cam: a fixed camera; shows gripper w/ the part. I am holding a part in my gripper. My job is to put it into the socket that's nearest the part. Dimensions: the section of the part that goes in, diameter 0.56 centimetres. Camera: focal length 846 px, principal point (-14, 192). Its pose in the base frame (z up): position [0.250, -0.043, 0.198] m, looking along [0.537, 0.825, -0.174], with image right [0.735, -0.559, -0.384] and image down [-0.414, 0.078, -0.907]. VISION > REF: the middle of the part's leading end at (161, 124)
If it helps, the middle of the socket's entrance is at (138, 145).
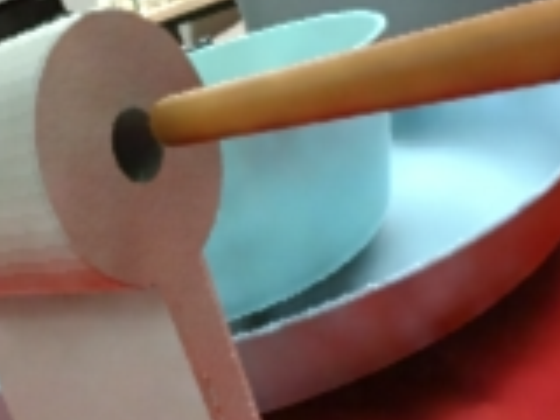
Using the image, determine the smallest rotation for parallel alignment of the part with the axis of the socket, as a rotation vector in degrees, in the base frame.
[-1, 0, 0]
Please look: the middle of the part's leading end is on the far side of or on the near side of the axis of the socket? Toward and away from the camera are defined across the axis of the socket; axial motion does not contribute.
Far side
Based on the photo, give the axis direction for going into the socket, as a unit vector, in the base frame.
[-0.10, 1.00, 0.00]
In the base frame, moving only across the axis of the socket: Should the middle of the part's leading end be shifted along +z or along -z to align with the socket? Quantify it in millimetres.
-z, 1.2 mm
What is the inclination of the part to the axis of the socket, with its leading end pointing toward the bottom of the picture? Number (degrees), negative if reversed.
-1
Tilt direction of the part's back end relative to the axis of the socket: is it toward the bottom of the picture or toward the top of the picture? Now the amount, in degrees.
Down, 1°
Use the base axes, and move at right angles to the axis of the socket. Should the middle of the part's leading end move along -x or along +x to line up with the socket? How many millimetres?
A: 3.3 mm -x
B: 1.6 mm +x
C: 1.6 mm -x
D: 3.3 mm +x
C
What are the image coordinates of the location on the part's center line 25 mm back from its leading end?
(413, 71)
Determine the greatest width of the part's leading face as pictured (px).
51 px
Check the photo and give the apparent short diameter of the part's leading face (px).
32 px
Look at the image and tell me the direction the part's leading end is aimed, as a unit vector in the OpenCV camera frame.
[-0.63, 0.11, 0.77]
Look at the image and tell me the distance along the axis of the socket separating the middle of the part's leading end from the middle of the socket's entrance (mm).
2.4 mm
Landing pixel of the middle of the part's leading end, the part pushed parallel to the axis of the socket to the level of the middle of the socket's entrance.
(143, 129)
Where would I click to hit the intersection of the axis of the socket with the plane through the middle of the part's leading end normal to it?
(156, 141)
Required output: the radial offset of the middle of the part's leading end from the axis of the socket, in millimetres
2.0 mm
